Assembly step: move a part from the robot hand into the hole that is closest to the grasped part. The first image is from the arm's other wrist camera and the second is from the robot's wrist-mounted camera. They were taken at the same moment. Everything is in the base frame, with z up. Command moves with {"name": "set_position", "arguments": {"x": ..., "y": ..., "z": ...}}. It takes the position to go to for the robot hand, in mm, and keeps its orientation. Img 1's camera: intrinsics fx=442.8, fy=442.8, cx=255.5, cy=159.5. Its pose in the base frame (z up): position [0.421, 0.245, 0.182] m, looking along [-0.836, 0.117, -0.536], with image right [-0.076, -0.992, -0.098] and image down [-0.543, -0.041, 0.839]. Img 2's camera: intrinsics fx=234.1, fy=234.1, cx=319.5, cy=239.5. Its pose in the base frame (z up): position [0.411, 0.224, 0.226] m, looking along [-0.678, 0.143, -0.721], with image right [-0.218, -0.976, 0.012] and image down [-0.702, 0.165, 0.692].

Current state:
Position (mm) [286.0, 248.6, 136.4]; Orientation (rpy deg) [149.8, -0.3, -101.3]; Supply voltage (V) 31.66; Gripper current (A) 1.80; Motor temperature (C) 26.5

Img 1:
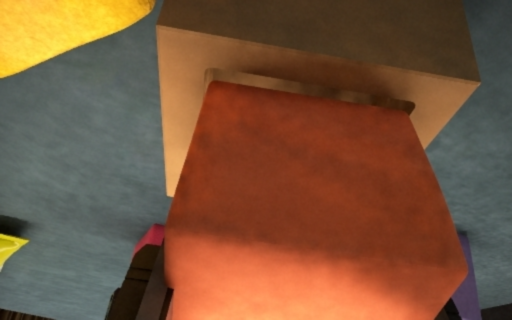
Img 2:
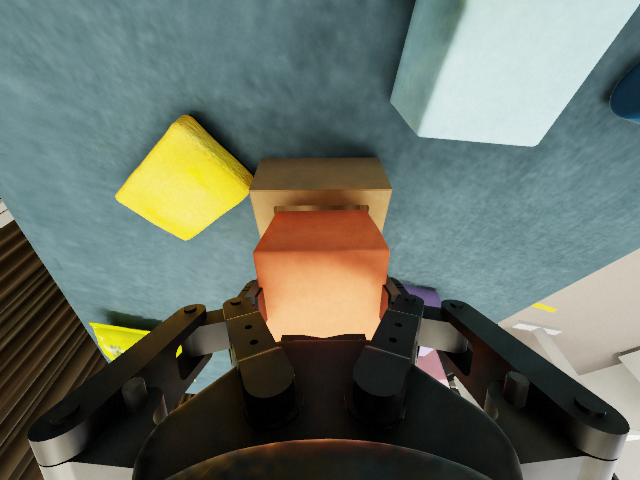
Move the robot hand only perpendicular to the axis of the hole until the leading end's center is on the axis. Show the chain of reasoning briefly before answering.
Now at [286.0, 248.6, 136.4]
Move by [-0.1, 0.4, 0.0]
x: 286.0 - 0.1 = 285.9
y: 248.6 + 0.4 = 249.0
z: 136.4 + 0.0 = 136.4
Final answer: {"name": "set_position", "arguments": {"x": 285.9, "y": 249.0, "z": 136.4}}
